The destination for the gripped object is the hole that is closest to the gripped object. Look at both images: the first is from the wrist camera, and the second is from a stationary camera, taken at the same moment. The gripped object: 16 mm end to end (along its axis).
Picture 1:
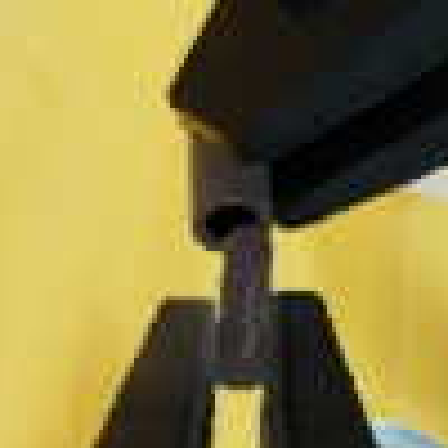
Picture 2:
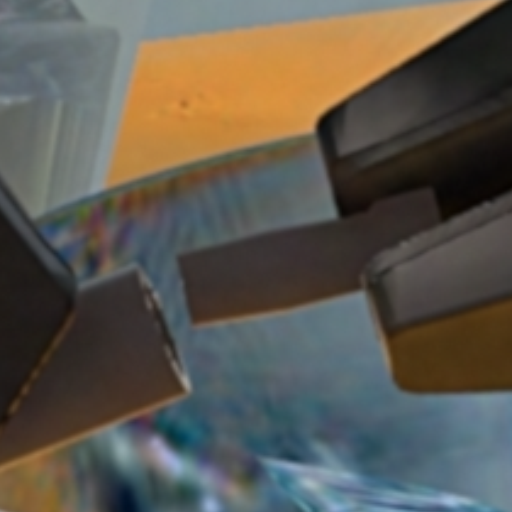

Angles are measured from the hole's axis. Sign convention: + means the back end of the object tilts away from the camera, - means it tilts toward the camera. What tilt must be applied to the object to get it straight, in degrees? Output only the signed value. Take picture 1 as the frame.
-8

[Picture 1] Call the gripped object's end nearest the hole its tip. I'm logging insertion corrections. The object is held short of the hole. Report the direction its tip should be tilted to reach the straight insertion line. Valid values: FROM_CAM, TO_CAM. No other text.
FROM_CAM

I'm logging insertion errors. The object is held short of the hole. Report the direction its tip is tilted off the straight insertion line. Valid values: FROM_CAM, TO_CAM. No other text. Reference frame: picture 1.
TO_CAM

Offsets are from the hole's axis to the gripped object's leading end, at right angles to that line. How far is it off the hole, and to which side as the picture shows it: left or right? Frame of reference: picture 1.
2 mm to the right

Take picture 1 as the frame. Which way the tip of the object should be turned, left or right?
It should be turned to the left.

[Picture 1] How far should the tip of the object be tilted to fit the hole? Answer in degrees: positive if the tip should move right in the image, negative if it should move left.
-7°
